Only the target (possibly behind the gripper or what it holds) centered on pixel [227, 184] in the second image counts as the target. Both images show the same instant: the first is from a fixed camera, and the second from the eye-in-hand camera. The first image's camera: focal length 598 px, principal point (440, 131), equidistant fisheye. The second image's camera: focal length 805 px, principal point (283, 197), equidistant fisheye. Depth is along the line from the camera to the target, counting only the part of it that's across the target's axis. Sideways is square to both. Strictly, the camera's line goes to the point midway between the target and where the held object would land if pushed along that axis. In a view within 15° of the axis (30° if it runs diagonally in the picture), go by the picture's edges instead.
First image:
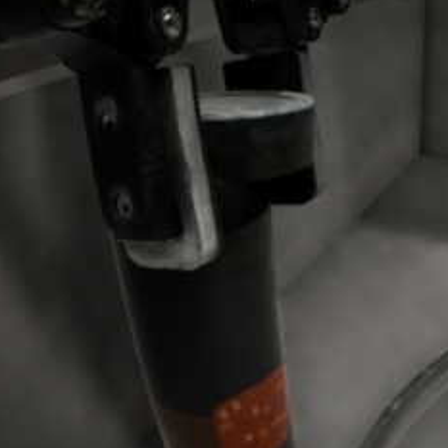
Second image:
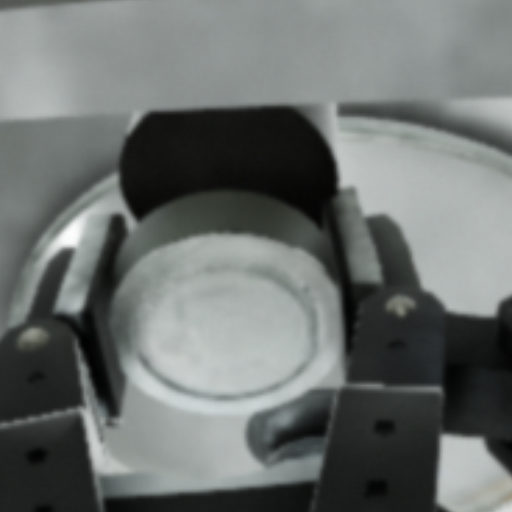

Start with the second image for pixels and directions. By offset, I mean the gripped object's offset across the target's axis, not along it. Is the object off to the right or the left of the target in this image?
The right
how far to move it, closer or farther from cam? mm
closer, 12.9 mm
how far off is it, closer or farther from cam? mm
farther, 12.9 mm
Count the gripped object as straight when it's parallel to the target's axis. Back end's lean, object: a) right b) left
a
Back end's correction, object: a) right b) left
b
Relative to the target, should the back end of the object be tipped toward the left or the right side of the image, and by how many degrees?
Toward the left side, 5.5 degrees
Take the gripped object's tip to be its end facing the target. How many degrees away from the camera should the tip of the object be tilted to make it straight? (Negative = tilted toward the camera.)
-5.7°
